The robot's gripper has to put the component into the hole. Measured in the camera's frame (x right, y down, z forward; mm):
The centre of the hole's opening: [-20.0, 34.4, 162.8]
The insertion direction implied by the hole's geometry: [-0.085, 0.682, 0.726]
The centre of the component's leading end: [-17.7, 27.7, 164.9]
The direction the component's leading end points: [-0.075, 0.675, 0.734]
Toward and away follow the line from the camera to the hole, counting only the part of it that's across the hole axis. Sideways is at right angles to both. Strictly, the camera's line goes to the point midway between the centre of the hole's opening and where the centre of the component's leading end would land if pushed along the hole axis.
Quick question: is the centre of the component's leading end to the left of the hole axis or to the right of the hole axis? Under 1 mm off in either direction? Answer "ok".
Right
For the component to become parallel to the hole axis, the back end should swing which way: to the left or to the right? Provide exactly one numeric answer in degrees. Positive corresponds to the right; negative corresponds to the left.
1
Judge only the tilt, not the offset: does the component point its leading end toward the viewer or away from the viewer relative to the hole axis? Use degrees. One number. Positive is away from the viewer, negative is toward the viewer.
1
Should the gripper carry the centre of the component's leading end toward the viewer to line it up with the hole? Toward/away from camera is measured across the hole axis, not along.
Yes
